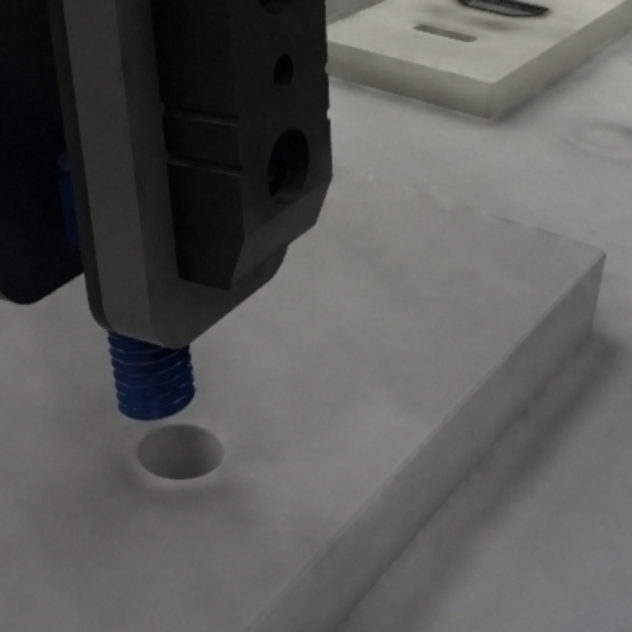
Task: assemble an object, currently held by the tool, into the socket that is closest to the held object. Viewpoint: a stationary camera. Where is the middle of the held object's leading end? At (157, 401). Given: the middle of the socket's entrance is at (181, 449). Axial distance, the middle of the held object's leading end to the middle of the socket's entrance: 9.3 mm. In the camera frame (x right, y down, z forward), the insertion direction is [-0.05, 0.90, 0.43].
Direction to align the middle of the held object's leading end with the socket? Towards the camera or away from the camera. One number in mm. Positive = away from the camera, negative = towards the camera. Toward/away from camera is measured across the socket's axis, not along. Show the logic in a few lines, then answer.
Bottom at (157, 401), socket at (181, 449)
Gap along the axis ≈ 9.3 mm
Pushed straight in, it lands at (157, 475)
Its miss has a component of 25.6 px towards the camera
Scale that way ≈ 6.14 px/mm
Offset = 25.6 / 6.14 = 4.2 mm
Final answer: +4.2

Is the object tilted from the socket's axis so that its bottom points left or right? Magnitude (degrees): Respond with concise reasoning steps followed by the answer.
Bottom at (157, 401)
10 mm back along its center line: (144, 312)
If it were straight, that would be at (157, 315)
The difference has a component of 12.6 px left
At about 10.46 px/mm, that's 12.6 / 10.46 = 1.2 mm
Its rear end leans asin(1.2 / 10) = 7° that way, so its bottom points right
Final answer: right, 7°

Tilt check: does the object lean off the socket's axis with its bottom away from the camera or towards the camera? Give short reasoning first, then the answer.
Bottom at (157, 401)
10 mm back along its center line: (144, 312)
If it were straight, that would be at (157, 315)
The difference has a component of 4.6 px away from the camera
At about 5.51 px/mm, that's 4.6 / 5.51 = 0.8 mm
Its rear end leans asin(0.8 / 10) = 5° that way, so its bottom points towards the camera
Final answer: towards
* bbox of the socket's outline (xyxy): [138, 423, 223, 477]
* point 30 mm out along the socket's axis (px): (183, 196)
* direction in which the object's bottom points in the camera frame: [0.08, 0.93, 0.37]
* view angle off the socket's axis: 52°
